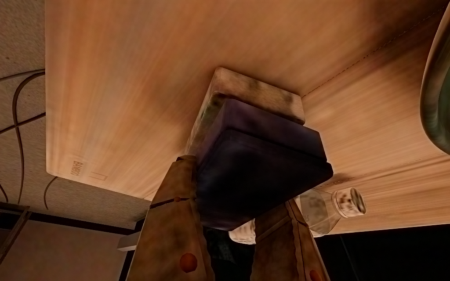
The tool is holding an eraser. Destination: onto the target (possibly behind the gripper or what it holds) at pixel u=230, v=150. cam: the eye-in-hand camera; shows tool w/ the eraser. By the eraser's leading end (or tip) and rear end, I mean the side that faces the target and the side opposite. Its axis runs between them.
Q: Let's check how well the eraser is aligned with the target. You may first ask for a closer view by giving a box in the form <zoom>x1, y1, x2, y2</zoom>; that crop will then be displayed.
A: <zoom>110, 20, 350, 260</zoom>
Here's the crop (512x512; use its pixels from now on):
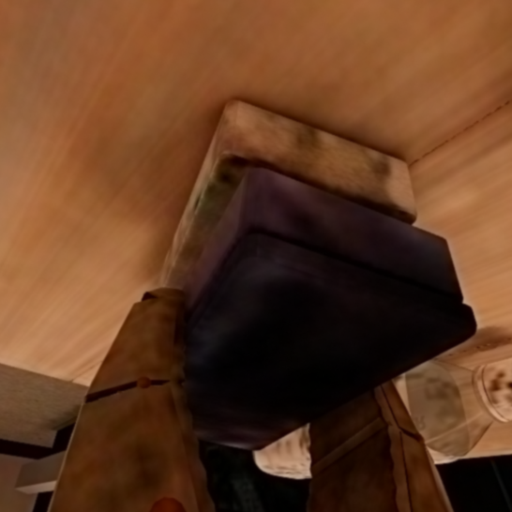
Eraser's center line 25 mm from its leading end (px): (252, 380)
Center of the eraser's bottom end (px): (257, 314)
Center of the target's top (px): (257, 278)
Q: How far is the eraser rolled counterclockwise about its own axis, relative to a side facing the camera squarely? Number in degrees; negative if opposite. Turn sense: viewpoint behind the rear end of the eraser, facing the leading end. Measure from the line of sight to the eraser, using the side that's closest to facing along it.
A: -22
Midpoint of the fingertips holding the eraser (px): (254, 326)
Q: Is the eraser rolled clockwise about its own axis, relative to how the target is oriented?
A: Yes
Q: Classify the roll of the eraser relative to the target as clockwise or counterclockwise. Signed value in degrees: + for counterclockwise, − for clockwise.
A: -2
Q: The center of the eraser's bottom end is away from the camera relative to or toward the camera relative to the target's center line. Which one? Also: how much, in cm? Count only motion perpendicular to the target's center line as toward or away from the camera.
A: Away, 0.47 cm
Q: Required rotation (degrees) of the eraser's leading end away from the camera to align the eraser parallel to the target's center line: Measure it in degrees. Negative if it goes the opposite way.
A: -4
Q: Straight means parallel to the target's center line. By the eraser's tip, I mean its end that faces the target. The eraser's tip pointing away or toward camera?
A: away
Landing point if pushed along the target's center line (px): (259, 285)
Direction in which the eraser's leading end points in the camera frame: [0.08, -0.78, 0.63]
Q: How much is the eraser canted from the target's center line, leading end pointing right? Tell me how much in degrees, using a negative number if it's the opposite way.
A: 1
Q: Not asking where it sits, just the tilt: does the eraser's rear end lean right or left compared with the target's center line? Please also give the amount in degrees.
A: Left, 1°
